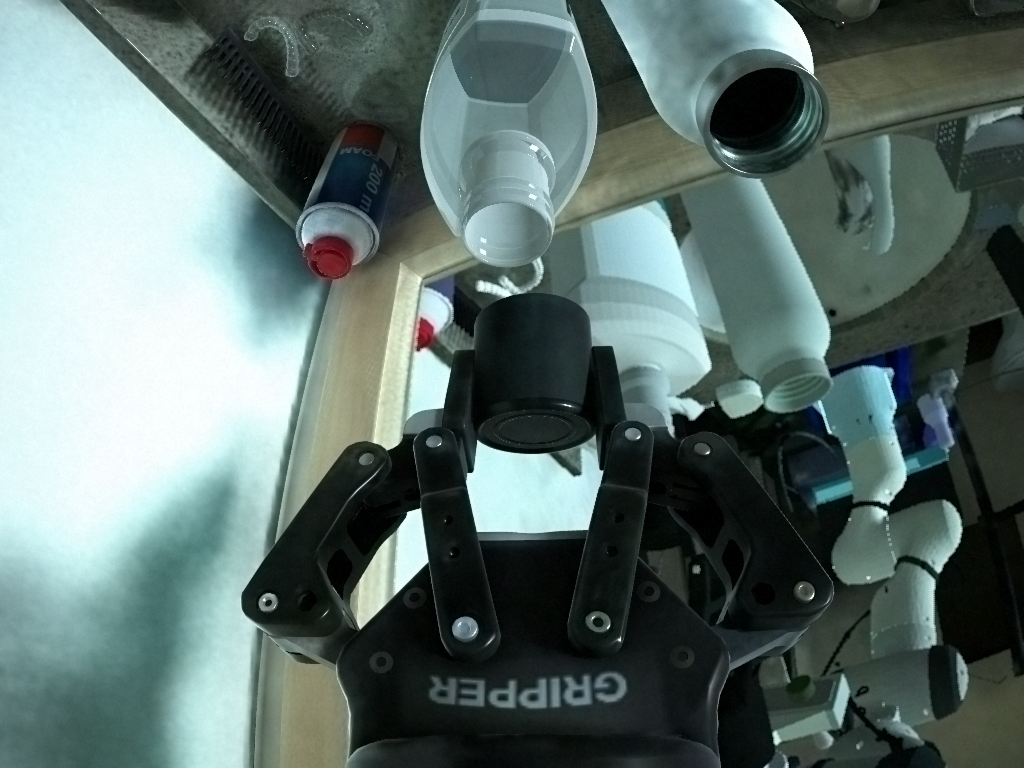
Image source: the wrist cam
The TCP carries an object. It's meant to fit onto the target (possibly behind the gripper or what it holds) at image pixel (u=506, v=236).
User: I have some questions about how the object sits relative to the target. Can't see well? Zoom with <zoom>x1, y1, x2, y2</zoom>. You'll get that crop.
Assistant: <zoom>340, 150, 700, 510</zoom>
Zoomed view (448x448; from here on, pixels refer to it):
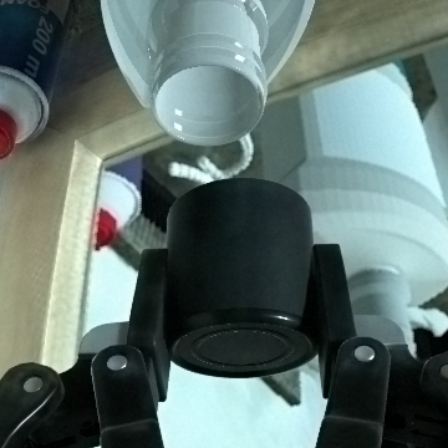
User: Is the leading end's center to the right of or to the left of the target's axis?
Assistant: right
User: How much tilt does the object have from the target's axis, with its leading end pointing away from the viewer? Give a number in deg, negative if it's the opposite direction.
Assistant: -5
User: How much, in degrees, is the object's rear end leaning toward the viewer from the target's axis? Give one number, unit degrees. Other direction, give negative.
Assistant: -5
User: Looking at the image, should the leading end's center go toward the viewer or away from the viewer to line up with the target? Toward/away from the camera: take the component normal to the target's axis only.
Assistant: toward
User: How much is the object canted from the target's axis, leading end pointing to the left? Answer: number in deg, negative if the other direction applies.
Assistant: -1
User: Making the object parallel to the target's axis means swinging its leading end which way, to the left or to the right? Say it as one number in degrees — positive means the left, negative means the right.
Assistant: +1
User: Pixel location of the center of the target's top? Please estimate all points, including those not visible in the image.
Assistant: (207, 107)
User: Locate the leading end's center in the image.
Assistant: (239, 220)
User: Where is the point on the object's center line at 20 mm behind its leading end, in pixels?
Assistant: (240, 281)
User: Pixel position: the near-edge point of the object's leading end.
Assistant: (239, 176)
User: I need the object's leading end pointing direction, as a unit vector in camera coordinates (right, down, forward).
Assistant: [0.00, -0.88, 0.47]
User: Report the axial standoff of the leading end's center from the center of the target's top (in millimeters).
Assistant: 32.7
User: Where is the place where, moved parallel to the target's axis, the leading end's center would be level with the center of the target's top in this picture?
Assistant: (236, 140)
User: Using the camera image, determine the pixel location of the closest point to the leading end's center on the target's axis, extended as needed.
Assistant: (207, 187)
